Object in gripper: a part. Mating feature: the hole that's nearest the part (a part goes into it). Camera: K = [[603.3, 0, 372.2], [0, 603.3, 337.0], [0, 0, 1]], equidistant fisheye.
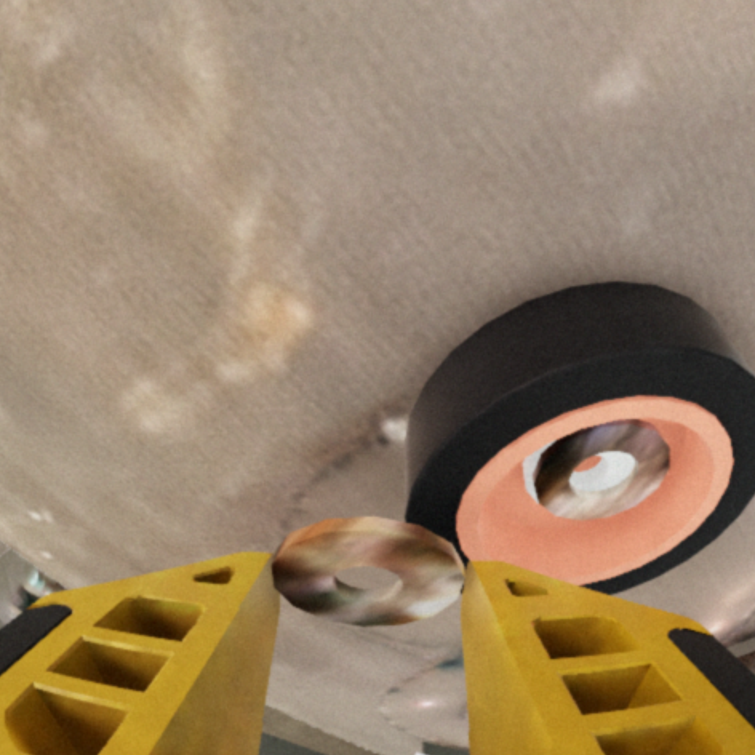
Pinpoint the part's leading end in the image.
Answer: (367, 572)
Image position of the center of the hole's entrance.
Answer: (598, 510)
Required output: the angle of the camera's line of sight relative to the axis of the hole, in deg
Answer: 54
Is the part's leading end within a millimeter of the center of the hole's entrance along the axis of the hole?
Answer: No
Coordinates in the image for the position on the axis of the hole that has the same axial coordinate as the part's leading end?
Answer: (614, 568)
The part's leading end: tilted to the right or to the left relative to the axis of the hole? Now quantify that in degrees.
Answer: 0°
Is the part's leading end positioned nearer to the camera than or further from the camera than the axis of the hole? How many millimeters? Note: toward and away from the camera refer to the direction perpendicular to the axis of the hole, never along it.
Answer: 9 mm nearer
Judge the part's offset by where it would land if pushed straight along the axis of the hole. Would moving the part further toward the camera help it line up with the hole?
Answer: No
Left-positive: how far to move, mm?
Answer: -40 mm
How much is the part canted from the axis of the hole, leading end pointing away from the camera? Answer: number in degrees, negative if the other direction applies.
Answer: -1
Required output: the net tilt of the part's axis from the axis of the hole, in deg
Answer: 1
